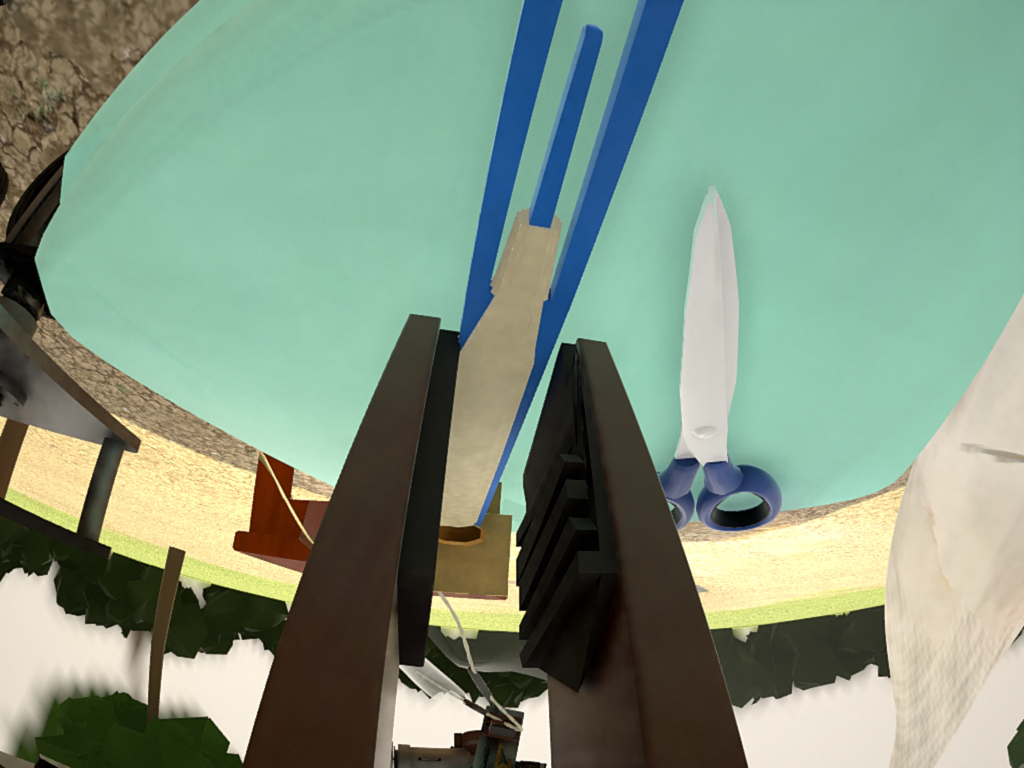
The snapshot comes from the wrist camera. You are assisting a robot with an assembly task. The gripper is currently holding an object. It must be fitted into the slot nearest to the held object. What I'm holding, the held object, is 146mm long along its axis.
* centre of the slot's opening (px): [458, 533]
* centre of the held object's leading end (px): [455, 521]
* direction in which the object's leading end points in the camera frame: [-0.18, 0.55, 0.82]
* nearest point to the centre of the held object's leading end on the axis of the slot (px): [458, 533]
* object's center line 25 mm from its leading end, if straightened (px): [457, 520]
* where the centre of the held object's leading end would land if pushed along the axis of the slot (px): [455, 521]
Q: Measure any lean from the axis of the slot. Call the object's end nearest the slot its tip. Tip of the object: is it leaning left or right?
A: Left.
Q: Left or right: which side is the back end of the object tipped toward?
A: Right
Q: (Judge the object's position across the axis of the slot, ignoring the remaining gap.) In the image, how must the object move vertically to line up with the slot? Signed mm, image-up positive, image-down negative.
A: -3.3 mm
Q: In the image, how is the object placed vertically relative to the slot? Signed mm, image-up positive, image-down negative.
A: +3.3 mm
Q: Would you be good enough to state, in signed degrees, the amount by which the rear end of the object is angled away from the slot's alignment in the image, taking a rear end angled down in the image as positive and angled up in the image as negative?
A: -17°
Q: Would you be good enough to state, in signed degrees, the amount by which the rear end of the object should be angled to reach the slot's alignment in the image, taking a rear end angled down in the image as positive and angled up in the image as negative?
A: +17°
